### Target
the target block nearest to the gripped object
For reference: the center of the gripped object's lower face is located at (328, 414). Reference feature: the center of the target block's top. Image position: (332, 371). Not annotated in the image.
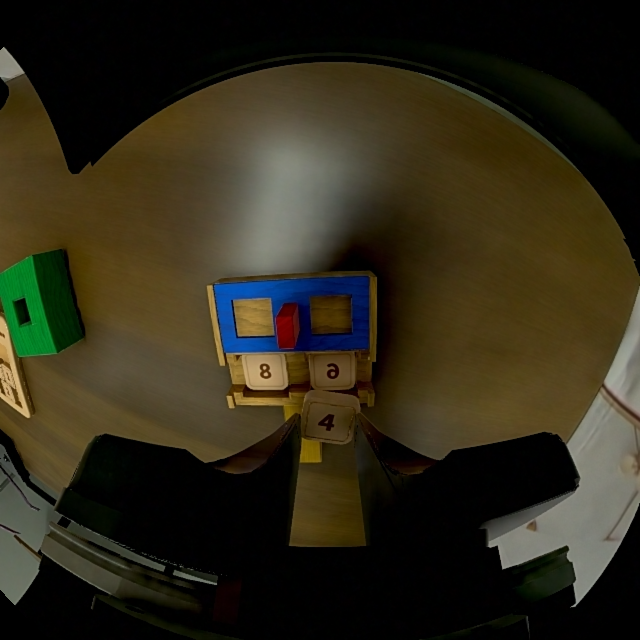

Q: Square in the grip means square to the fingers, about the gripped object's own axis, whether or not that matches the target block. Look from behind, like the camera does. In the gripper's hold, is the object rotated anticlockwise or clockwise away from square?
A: It's rotated clockwise by 12.0 degrees.

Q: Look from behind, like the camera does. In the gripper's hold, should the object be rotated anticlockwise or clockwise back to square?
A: It should be rotated anticlockwise by 12.0 degrees.

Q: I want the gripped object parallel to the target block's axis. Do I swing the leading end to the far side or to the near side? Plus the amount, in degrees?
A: 0.5° to the near side

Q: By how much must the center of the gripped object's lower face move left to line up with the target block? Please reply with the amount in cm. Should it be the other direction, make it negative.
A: -0.26

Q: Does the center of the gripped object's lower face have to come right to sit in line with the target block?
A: yes

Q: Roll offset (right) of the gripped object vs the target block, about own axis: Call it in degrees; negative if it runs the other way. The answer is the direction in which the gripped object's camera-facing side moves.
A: +13.0

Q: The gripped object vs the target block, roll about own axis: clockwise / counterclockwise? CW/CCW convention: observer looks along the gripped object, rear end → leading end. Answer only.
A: clockwise

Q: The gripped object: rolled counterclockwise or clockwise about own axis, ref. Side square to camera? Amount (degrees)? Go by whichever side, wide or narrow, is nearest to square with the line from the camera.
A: 11.4° clockwise

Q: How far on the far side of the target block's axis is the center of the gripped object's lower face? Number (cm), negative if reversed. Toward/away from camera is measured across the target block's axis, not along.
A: +0.84

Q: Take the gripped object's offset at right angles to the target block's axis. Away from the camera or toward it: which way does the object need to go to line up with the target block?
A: toward
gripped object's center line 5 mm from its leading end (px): (328, 419)
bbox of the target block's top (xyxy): [307, 348, 355, 391]
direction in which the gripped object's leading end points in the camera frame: [0.02, -0.30, 0.95]
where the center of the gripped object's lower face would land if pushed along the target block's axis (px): (328, 383)
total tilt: 0.5°
